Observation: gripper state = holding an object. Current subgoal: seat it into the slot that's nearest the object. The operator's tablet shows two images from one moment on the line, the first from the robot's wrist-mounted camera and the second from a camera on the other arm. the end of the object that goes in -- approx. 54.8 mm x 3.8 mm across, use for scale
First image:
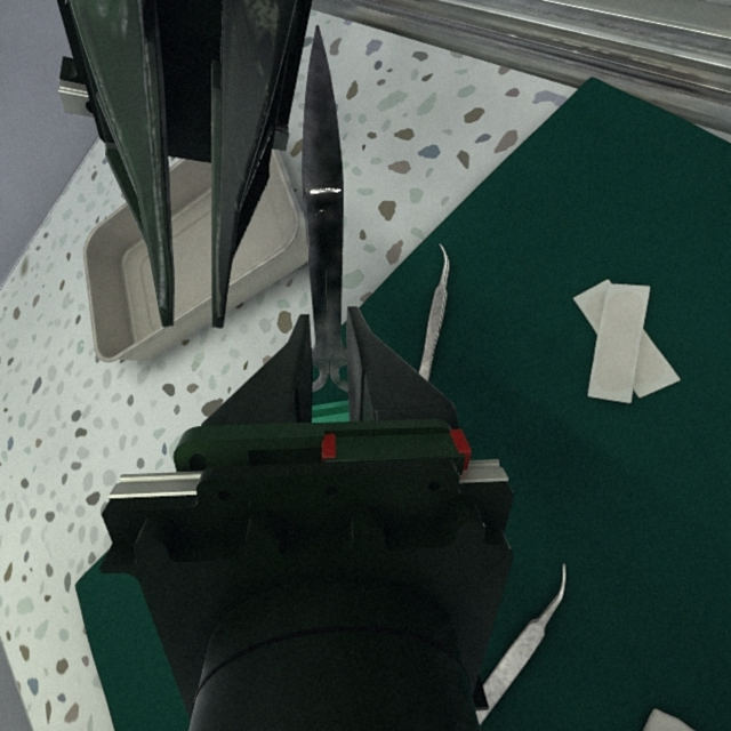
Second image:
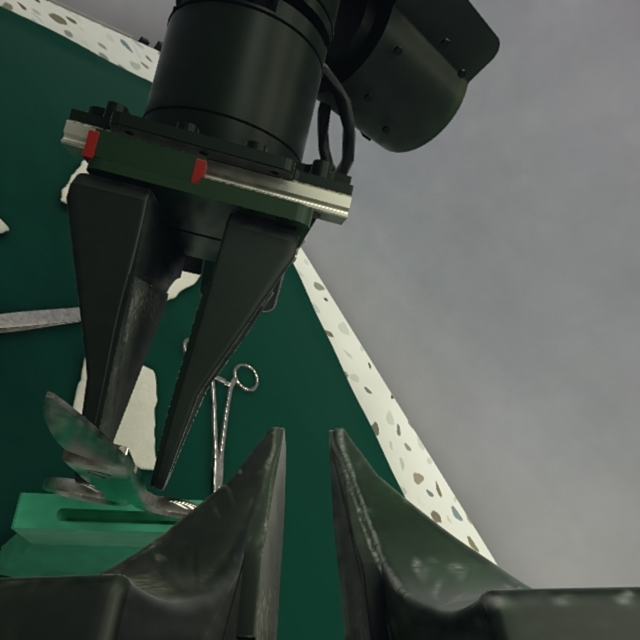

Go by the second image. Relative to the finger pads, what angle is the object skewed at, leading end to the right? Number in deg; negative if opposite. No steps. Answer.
-1

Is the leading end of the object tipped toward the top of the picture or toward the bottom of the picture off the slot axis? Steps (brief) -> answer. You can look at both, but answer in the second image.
Leading end at [135, 504]
50 mm back along its center line: [122, 487]
If it were straight, that would be at [130, 467]
The difference has a component of 20.7 px toward the bottom of the picture
At about 3.9 px/mm, that's 20.7 / 3.9 = 5.3 mm
Its tail end leans asin(5.3 / 50) = 6° that way, so its leading end points toward the top of the picture
Answer: Up

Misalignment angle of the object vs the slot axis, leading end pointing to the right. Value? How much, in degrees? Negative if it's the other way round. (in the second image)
1

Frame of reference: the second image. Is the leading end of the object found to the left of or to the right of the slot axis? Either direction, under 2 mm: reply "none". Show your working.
Leading end at [135, 504], slot at [136, 517]
Gap along the axis ≈ 20.5 mm
Pushed straight in, it lands at [137, 515]
Its miss has a component of 0.4 px to the right
Scale that way ≈ 2.79 px/mm
Offset = 0.4 / 2.79 = 0.1 mm
Answer: none

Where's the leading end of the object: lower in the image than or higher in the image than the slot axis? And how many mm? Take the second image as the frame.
Higher, 0.6 mm

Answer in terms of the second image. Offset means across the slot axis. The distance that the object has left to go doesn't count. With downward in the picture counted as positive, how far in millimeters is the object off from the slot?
-0.6 mm

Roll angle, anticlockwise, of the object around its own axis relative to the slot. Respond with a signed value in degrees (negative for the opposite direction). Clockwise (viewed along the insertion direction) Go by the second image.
-8

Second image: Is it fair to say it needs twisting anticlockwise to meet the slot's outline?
Yes
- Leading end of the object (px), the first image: [330, 392]
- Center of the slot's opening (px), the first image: [331, 411]
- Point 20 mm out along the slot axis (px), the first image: [330, 391]
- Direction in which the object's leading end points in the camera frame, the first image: [-0.04, 0.66, 0.75]
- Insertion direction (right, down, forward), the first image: [-0.04, 0.57, 0.82]
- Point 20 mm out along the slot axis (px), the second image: [134, 506]
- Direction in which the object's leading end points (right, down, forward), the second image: [-0.23, 0.39, 0.89]
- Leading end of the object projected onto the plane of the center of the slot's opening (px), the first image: [331, 412]

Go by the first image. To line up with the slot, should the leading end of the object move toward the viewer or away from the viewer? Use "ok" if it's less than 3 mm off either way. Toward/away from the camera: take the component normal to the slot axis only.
ok

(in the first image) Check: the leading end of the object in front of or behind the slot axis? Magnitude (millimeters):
In front, 0.6 mm
